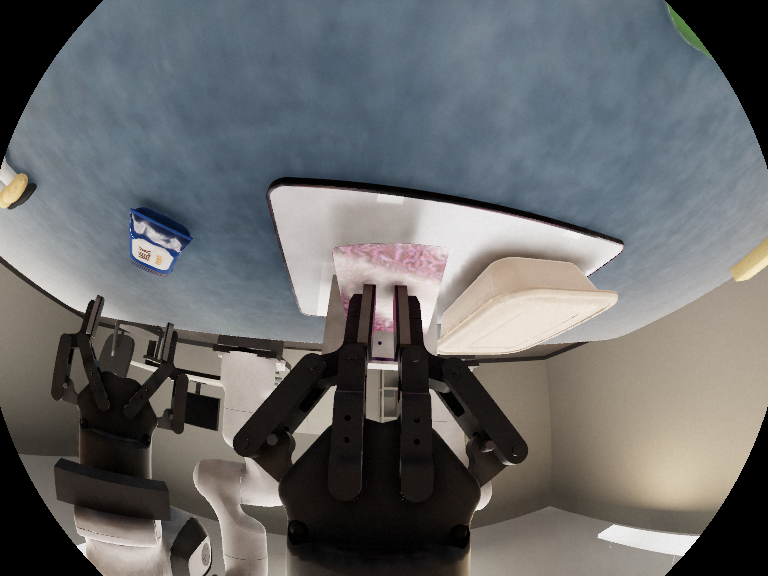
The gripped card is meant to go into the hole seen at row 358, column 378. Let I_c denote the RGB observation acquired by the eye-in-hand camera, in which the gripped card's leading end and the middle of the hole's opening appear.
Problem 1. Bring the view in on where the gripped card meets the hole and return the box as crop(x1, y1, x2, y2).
crop(290, 230, 470, 410)
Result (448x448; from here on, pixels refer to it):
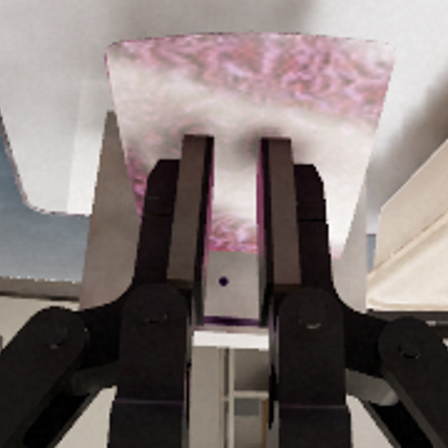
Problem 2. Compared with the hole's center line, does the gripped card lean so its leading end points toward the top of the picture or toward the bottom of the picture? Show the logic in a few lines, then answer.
Leading end at (242, 253)
50 mm back along its center line: (246, 153)
If it were straight, that would be at (245, 189)
The difference has a component of 38.5 px toward the top of the picture
At about 4.03 px/mm, that's 38.5 / 4.03 = 9.6 mm
Its tail end leans asin(9.6 / 50) = 11° that way, so its leading end points toward the bottom of the picture
Final answer: down
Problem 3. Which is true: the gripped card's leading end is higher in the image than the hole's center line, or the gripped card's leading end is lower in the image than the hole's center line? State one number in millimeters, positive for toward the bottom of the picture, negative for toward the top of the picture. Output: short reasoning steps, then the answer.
Leading end at (242, 253), hole at (220, 320)
Gap along the axis ≈ 21.1 mm
Pushed straight in, it lands at (242, 271)
Its miss has a component of 49.2 px toward the top of the picture
Scale that way ≈ 3.05 px/mm
Offset = 49.2 / 3.05 = 16.1 mm
Final answer: -16.1
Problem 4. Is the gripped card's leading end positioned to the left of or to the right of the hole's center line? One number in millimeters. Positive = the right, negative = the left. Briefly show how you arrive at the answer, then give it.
Leading end at (242, 253), hole at (220, 320)
Gap along the axis ≈ 21.1 mm
Pushed straight in, it lands at (242, 271)
Its miss has a component of 21.4 px to the right
Scale that way ≈ 3.15 px/mm
Offset = 21.4 / 3.15 = 6.8 mm
Final answer: 6.8
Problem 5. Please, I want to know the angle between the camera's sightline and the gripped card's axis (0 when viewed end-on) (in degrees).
28°
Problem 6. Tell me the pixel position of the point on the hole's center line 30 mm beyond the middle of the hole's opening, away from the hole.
(218, 300)
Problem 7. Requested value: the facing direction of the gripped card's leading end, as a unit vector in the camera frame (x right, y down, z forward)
[-0.01, 0.60, 0.80]
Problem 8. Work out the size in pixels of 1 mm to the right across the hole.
3.2
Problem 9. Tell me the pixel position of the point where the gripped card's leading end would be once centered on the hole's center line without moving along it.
(219, 307)
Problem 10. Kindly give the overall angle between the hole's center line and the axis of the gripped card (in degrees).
11°
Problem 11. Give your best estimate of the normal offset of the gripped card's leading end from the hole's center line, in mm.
17.5 mm
